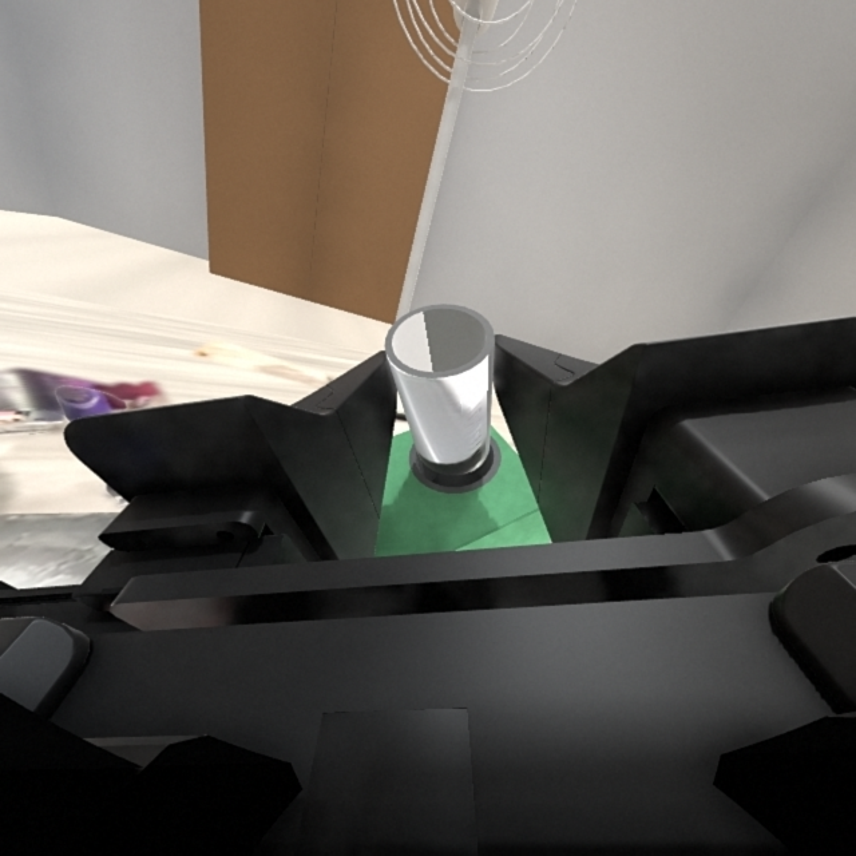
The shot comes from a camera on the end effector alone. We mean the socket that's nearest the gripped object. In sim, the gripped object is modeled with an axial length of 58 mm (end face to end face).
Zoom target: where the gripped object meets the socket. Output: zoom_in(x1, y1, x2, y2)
zoom_in(280, 240, 620, 580)
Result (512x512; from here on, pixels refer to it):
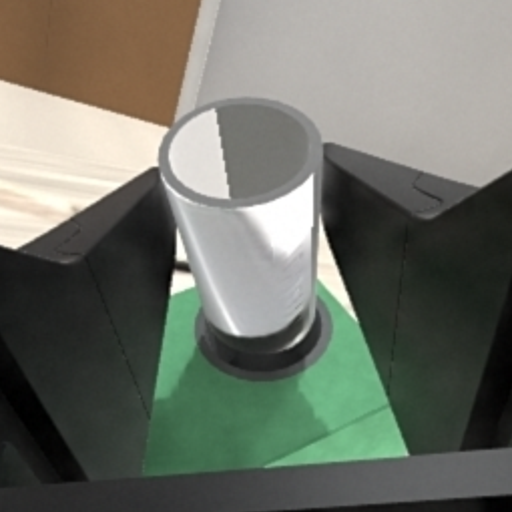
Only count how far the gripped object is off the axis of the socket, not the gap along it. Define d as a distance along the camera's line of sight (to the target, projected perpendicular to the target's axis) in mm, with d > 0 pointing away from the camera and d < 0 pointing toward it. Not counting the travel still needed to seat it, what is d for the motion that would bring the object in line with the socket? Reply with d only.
3.0
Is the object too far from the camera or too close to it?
Too close to the camera, by 3.0 mm.
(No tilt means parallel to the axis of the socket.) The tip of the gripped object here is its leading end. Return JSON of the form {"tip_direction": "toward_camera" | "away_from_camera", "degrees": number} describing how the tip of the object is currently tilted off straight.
{"tip_direction": "away_from_camera", "degrees": 11}
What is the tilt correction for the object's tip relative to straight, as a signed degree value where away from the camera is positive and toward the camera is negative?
-11°
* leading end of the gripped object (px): (258, 304)
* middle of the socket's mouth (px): (261, 322)
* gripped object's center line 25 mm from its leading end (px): (251, 251)
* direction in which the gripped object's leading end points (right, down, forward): [0.14, 0.59, 0.80]
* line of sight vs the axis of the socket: 42°
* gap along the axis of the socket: 11.4 mm
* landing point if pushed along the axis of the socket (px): (261, 329)
